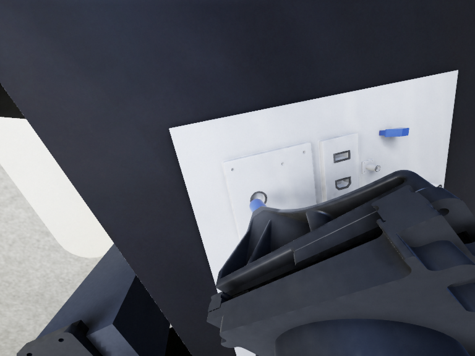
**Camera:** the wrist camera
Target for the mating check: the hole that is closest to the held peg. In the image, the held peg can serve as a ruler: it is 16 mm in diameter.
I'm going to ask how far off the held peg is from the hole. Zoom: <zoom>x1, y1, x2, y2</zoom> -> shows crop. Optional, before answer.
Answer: <zoom>200, 150, 300, 250</zoom>
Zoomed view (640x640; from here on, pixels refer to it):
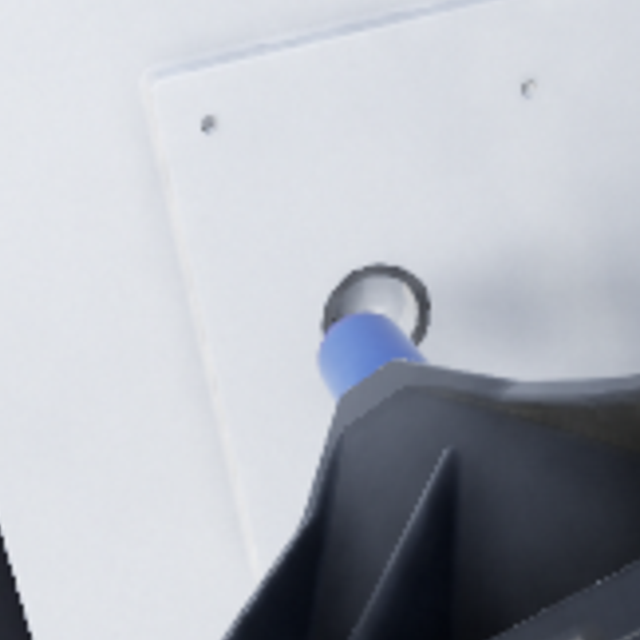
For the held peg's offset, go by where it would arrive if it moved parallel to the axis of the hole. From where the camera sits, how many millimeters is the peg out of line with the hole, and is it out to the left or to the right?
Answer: 11 mm, to the left
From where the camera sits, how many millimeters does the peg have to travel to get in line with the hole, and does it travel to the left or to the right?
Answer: 11 mm, to the right
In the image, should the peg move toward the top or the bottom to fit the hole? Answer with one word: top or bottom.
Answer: bottom
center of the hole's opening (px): (376, 318)
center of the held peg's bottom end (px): (362, 355)
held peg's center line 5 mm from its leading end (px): (370, 367)
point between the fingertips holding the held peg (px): (413, 412)
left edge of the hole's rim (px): (333, 321)
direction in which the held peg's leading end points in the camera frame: [-0.17, -0.23, 0.96]
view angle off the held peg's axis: 27°
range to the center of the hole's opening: 22.5 cm
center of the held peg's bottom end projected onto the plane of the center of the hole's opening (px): (322, 301)
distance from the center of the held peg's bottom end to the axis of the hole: 12 mm
